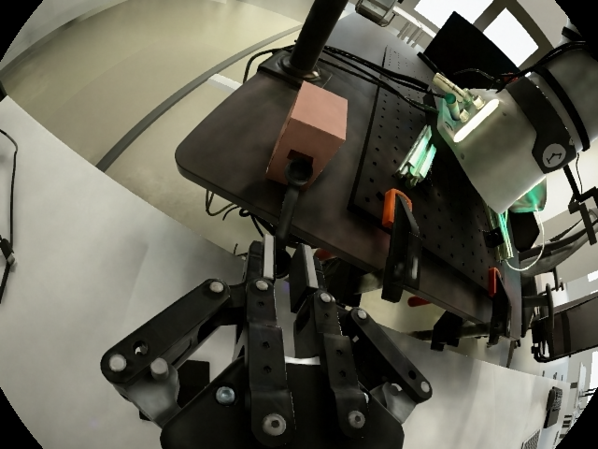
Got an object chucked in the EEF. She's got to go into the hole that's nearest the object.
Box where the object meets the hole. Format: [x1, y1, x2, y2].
[230, 100, 370, 240]
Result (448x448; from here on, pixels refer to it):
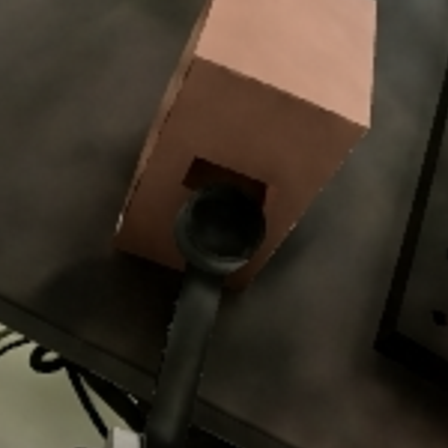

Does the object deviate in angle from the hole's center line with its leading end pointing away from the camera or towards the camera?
towards

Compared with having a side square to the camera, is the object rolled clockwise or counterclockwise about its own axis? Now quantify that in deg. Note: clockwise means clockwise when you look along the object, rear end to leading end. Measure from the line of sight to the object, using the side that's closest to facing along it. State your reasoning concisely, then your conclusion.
Across its leading end, its midline runs from (208, 183) to (249, 198)
Square to the camera, that would run from (207, 186) to (250, 196)
So it's rolled about 14° clockwise
So: clockwise, 14°
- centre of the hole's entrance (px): (229, 186)
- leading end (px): (228, 191)
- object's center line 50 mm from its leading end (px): (179, 406)
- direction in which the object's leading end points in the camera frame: [0.21, -0.96, 0.21]
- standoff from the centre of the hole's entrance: 1.5 mm
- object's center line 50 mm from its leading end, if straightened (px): (184, 386)
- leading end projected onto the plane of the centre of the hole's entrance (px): (229, 186)
